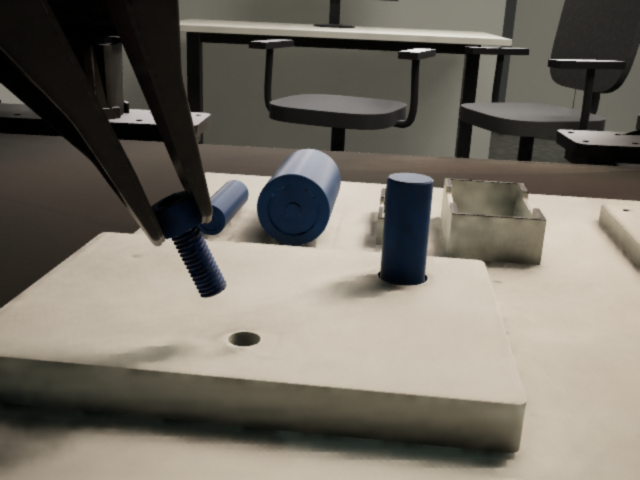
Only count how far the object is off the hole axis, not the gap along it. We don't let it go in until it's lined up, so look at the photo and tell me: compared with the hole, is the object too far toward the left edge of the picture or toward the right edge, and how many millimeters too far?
Toward the left edge, 8 mm

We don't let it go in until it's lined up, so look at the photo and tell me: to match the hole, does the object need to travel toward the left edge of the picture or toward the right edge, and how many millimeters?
Toward the right edge, 8 mm

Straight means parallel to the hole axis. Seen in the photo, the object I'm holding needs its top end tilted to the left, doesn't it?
No

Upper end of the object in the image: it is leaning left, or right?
left

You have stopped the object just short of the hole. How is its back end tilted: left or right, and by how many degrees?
Left, 24°
